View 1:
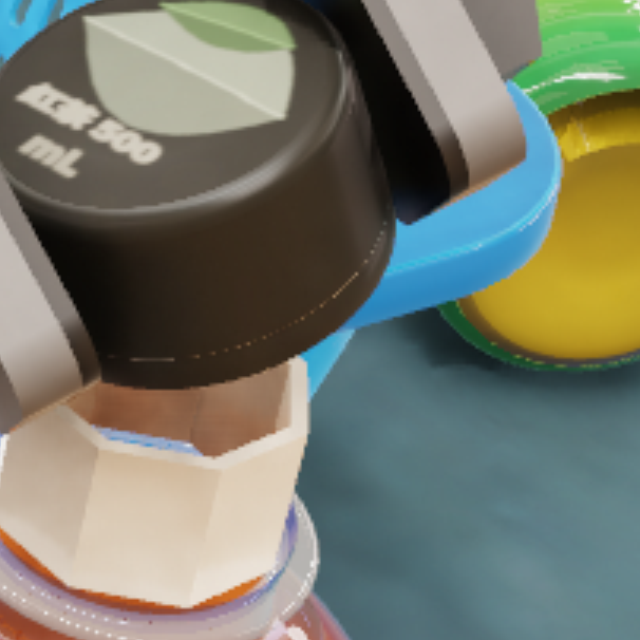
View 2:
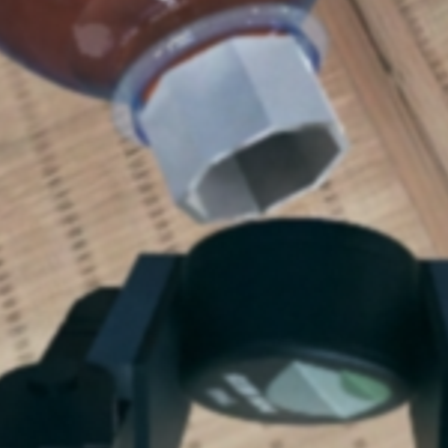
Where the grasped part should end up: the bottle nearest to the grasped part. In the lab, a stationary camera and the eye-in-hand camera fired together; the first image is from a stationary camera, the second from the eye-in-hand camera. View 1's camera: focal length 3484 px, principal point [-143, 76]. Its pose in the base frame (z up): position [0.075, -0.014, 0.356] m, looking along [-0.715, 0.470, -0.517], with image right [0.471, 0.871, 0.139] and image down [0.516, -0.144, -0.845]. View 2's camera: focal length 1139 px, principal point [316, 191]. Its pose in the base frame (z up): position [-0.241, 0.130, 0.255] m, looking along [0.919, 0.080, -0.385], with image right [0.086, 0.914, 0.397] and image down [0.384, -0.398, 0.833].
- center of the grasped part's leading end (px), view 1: [203, 255]
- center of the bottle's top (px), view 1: [167, 373]
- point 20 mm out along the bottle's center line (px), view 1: [214, 169]
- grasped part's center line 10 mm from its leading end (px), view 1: [176, 161]
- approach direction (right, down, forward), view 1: [-0.14, 0.84, 0.52]
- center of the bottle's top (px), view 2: [266, 175]
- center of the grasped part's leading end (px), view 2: [301, 268]
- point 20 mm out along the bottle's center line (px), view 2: [326, 306]
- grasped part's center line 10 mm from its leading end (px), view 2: [299, 340]
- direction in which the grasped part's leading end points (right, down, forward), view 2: [0.01, -0.88, 0.47]
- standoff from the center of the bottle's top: 13.3 mm
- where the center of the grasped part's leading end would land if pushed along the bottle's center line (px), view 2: [262, 183]
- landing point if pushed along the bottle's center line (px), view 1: [172, 389]

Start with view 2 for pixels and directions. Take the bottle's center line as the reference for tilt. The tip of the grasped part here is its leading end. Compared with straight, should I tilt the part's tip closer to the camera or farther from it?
Closer to the camera.

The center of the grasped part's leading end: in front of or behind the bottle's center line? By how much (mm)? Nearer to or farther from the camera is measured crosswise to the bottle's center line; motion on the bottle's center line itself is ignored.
2.0 mm behind

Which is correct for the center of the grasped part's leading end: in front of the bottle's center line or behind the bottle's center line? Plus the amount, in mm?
2.0 mm behind

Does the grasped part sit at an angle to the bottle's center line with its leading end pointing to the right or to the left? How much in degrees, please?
23 degrees right

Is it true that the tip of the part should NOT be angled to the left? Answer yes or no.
no

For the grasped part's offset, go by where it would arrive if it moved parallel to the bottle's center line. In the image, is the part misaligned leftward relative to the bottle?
Yes

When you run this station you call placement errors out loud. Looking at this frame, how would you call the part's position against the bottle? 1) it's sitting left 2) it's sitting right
1

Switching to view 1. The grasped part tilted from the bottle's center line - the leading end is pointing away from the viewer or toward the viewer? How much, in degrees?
12 degrees away

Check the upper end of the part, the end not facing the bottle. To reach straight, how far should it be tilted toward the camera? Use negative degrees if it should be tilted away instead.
-12°
